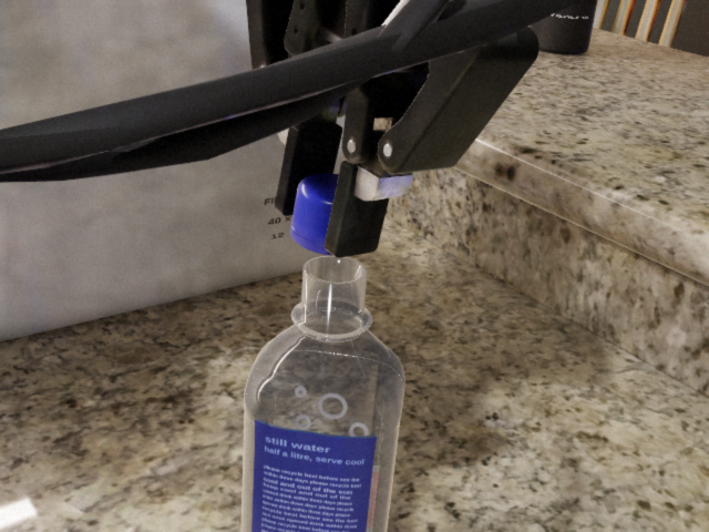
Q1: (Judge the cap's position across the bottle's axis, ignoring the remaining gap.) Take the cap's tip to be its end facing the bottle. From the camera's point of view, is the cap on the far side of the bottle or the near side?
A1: The far side
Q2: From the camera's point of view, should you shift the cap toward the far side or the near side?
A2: The near side
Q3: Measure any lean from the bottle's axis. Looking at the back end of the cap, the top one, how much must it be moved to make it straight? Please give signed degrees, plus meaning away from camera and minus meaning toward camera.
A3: +3°
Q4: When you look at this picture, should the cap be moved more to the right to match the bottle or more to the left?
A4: right
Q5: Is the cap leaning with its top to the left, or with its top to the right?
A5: Top to the right
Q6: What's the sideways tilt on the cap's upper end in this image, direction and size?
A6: Right, 5°
